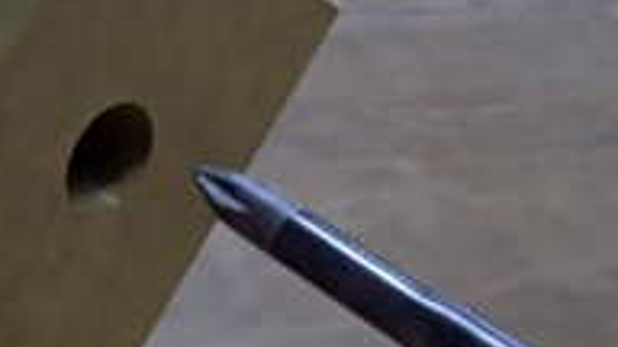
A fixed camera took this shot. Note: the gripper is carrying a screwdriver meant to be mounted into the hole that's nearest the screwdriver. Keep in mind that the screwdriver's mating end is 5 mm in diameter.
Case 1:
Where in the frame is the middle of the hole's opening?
(110,157)
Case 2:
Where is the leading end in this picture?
(199,173)
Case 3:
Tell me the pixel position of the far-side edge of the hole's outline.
(140,175)
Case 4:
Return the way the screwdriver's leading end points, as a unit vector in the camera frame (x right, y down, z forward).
[-0.66, -0.48, 0.59]
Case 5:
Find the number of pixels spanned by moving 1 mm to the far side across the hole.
6.7
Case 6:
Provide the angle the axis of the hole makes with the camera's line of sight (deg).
53°
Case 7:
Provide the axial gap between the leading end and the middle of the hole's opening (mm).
9 mm
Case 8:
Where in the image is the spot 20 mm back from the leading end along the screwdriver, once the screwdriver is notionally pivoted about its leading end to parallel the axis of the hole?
(376,274)
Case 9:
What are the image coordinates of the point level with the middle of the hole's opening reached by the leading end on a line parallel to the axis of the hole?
(128,133)
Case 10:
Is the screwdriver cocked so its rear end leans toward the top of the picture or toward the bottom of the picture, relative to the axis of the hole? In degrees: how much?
Down, 3°
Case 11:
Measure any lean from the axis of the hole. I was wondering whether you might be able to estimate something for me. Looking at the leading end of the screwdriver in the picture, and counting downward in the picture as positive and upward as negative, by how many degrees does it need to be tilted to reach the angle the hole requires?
+3°
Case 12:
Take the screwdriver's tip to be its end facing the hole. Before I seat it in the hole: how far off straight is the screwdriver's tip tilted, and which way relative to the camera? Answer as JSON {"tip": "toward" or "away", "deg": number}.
{"tip": "toward", "deg": 2}
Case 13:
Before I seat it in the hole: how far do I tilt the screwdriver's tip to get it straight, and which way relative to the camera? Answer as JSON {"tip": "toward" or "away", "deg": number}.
{"tip": "away", "deg": 2}
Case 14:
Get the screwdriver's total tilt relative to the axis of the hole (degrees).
4°
